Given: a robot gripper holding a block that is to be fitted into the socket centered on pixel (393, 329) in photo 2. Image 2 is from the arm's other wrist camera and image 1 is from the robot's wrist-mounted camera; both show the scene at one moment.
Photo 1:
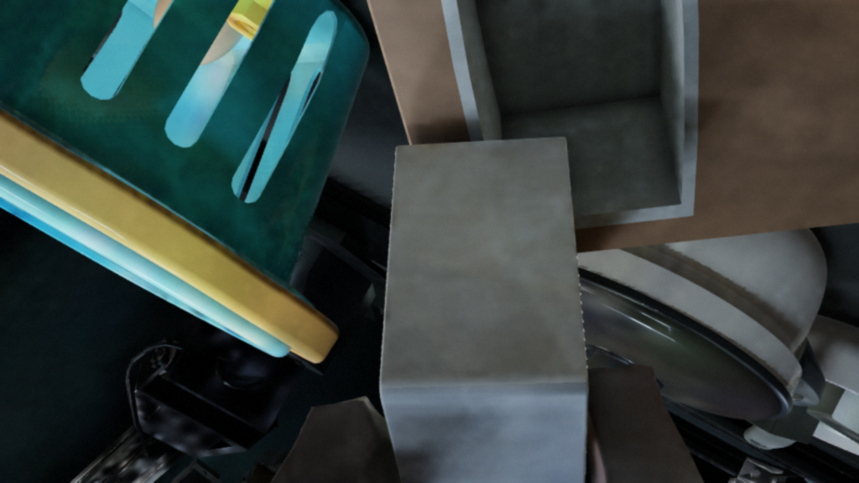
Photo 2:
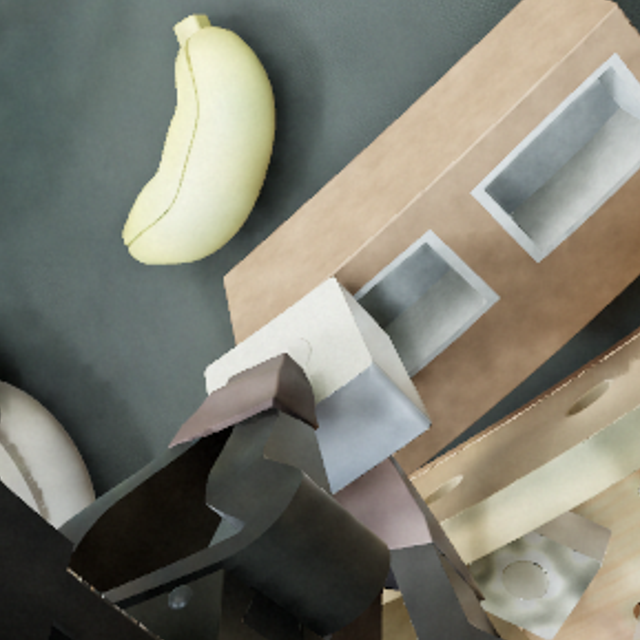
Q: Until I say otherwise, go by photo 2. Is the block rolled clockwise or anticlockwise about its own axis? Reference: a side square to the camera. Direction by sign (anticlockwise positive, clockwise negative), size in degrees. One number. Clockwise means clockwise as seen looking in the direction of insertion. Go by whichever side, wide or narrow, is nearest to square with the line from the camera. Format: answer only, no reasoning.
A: 22.9
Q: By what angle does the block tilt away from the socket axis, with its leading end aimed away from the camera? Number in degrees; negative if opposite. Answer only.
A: 0.4
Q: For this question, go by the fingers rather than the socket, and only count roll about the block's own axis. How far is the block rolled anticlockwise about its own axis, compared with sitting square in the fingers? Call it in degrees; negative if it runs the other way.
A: 0.5
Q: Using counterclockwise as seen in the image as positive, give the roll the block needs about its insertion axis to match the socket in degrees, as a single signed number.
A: 5.5
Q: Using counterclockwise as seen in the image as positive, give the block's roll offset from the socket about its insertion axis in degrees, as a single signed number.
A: -5.5
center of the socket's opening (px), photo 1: [580, 107]
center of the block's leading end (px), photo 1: [488, 232]
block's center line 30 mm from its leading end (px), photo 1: [491, 421]
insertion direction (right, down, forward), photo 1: [0.02, -0.77, 0.64]
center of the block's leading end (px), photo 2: [296, 352]
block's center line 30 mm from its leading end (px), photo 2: [321, 428]
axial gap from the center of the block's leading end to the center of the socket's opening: 2.7 mm
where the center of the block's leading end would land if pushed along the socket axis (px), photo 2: [294, 346]
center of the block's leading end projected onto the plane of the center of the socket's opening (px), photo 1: [487, 218]
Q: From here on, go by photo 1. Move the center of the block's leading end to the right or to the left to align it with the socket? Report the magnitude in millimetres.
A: right, 13.0 mm
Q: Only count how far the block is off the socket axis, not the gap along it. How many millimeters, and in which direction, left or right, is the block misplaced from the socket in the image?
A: 13.0 mm, left
